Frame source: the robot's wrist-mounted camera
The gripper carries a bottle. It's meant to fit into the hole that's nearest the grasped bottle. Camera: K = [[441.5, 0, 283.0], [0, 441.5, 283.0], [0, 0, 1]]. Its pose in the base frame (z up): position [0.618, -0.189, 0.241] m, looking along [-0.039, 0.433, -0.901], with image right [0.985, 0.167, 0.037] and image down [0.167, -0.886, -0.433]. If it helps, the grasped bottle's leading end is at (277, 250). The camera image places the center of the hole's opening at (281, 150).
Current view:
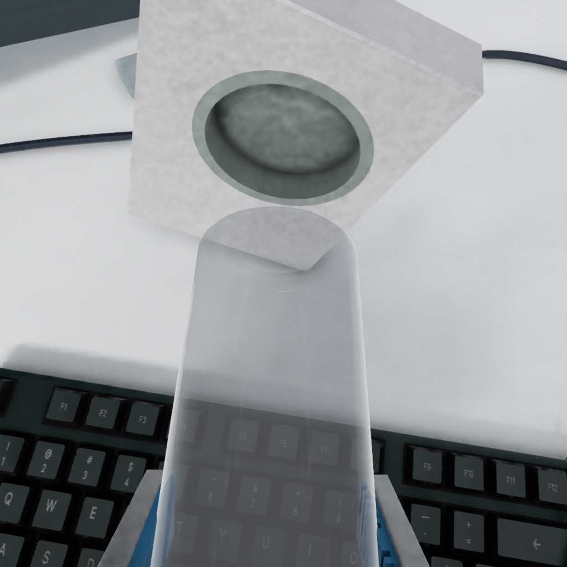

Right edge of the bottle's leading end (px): (348, 257)
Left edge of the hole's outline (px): (204, 132)
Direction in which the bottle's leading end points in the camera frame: [0.03, -0.87, 0.49]
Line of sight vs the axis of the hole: 48°
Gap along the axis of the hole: 38.5 mm
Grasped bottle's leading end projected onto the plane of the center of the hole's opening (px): (292, 174)

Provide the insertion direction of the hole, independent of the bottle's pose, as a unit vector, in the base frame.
[0.00, 1.00, 0.00]

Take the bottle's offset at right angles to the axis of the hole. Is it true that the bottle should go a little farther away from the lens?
No

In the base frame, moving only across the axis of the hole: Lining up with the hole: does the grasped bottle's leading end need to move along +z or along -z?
+z

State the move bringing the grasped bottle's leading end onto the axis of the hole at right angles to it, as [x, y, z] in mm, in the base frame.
[-5.5, 0.0, 13.8]

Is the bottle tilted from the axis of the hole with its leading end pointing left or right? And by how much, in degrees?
8° left

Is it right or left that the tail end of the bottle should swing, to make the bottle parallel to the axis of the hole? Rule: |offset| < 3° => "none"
Left

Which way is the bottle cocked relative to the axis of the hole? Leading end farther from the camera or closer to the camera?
Farther

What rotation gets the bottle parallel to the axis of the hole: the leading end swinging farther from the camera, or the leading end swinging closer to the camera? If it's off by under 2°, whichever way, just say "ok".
Closer
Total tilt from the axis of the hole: 9°
